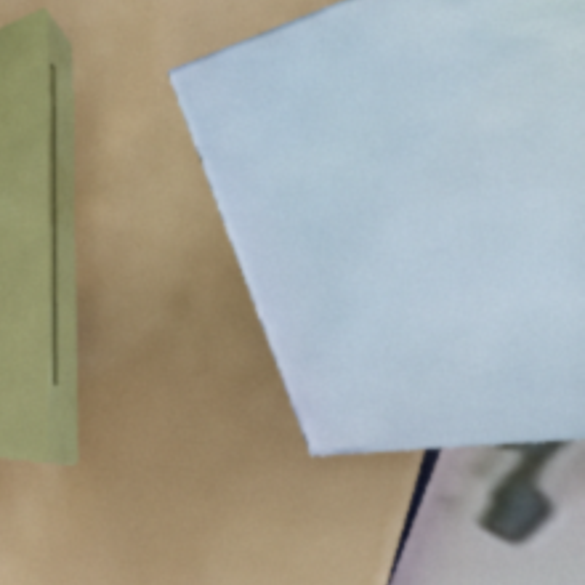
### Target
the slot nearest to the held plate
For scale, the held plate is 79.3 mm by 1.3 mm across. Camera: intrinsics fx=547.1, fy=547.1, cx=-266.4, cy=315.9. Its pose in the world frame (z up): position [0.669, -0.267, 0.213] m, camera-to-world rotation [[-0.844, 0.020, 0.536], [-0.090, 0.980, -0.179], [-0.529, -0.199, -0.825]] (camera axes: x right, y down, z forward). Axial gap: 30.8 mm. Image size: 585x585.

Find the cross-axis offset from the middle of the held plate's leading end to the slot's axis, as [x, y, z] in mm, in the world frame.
[-0.3, -12.5, -1.0]

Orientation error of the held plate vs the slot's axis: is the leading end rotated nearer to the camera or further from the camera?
nearer

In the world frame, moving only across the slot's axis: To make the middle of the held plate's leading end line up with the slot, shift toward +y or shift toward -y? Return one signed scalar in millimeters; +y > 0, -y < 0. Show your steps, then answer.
Move toward the bottom of the picture ≈ -11.4 mm, along [-0.10, 0.94, -0.32]
Move further from the camera ≈ 5.1 mm, along [-0.28, -0.33, -0.90]
y: -11.4 × 0.94 + 5.1 × -0.33 = -12.4 mm
=> -12.4

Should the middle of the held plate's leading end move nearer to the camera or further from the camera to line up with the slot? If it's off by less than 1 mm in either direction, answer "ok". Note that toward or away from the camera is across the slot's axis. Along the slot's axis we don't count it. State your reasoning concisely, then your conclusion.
Leading end at [230, 240], slot at [54, 215]
Gap along the axis ≈ 30.8 mm
Pushed straight in, it lands at [53, 265]
Its miss has a component of 8.0 px nearer to the camera
Scale that way ≈ 1.58 px/mm
Offset = 8.0 / 1.58 = 5.1 mm
=> further

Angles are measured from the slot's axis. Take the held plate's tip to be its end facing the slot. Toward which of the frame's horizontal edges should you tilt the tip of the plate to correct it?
Toward the top edge

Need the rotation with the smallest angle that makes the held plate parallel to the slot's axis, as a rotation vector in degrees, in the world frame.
[-3, 10, -11]
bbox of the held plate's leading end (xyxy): [167, 71, 311, 455]
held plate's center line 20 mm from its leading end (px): [386, 203]
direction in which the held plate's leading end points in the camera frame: [-0.78, 0.24, 0.58]
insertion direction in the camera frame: [-0.65, 0.08, 0.76]
